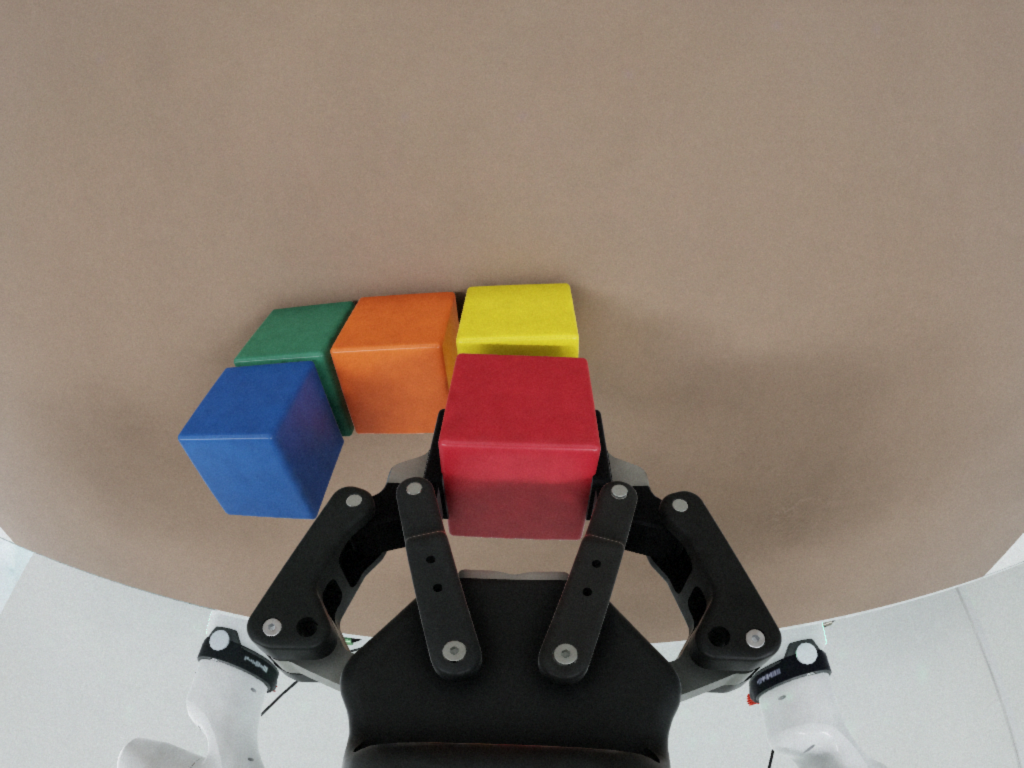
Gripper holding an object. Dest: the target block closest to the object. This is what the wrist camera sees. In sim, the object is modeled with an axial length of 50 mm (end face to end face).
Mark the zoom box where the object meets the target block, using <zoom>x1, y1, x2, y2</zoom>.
<zoom>370, 270, 680, 580</zoom>
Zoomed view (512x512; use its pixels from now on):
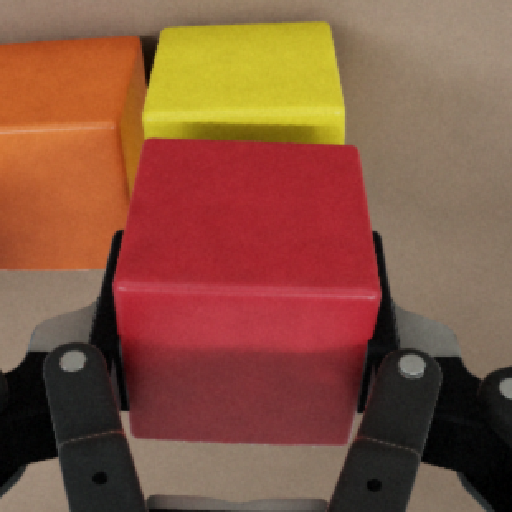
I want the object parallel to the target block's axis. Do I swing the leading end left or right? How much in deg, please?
1° left
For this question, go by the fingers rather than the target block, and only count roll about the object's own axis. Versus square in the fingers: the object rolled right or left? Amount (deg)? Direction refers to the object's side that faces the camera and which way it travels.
2° right
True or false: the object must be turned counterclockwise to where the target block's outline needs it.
True
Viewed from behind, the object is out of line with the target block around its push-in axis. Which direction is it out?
Clockwise
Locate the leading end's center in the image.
x=247, y=221
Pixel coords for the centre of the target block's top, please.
x=247, y=193
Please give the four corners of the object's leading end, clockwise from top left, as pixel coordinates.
x=143, y=133, x=359, y=141, x=337, y=295, x=152, y=289
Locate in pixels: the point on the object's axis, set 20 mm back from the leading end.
x=246, y=277
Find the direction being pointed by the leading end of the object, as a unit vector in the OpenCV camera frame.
[0.03, -0.60, 0.80]
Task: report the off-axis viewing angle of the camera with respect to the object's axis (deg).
40
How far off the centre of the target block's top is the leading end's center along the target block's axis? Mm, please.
11.6 mm
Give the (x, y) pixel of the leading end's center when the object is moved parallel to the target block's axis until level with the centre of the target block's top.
x=248, y=192
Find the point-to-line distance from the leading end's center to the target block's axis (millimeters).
0.4
